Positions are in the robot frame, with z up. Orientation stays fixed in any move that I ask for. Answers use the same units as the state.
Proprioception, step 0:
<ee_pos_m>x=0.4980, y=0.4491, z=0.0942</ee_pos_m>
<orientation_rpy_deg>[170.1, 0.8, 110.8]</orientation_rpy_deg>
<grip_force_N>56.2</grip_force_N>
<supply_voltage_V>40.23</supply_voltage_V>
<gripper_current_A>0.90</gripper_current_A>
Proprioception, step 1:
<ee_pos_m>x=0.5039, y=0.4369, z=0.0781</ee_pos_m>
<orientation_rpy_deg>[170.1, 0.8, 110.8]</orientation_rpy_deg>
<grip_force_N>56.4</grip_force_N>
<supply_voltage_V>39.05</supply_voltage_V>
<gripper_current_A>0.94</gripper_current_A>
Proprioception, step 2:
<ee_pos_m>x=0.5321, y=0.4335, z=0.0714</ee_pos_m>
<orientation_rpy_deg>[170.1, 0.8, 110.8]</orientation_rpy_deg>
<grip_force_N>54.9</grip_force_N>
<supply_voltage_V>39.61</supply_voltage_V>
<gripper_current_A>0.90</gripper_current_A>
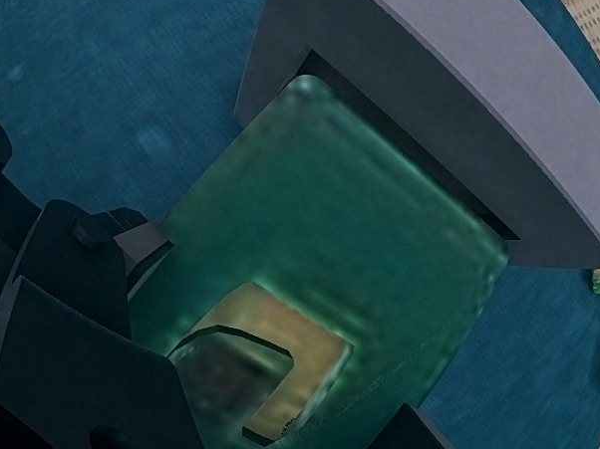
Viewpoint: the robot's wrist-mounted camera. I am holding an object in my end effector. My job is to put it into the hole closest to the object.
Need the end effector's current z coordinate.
0.0714
